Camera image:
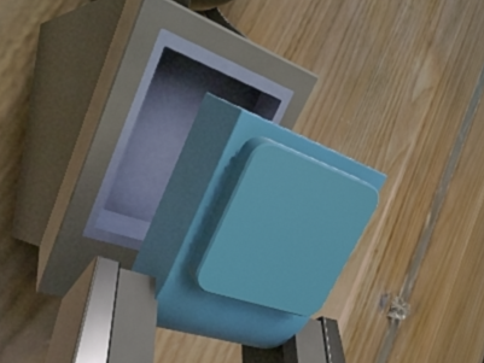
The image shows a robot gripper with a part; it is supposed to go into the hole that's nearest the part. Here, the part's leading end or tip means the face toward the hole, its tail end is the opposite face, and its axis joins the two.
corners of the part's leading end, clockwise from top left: (205, 91), (333, 150), (240, 332), (115, 305)
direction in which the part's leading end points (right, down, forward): [-0.32, -0.39, 0.87]
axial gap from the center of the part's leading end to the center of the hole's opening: 31 mm
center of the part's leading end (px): (225, 227)
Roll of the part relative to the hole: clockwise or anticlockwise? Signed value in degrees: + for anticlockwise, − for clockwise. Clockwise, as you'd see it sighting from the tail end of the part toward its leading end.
-1
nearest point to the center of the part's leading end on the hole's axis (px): (220, 214)
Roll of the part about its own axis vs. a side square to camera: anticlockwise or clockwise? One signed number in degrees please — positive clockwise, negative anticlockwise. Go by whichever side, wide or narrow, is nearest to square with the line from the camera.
-28
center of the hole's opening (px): (187, 164)
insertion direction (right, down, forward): [-0.28, -0.45, 0.85]
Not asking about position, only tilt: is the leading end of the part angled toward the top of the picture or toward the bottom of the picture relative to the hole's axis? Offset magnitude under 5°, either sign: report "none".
none
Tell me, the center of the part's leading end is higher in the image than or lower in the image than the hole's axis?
lower
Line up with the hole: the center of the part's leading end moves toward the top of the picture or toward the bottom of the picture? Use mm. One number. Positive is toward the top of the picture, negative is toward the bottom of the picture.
3
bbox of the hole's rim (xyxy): [94, 45, 282, 257]
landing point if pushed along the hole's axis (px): (191, 175)
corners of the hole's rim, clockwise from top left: (164, 45), (282, 100), (205, 257), (94, 227)
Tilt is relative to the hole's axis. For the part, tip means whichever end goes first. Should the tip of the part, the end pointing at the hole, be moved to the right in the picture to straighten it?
Yes
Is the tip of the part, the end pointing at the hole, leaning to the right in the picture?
No
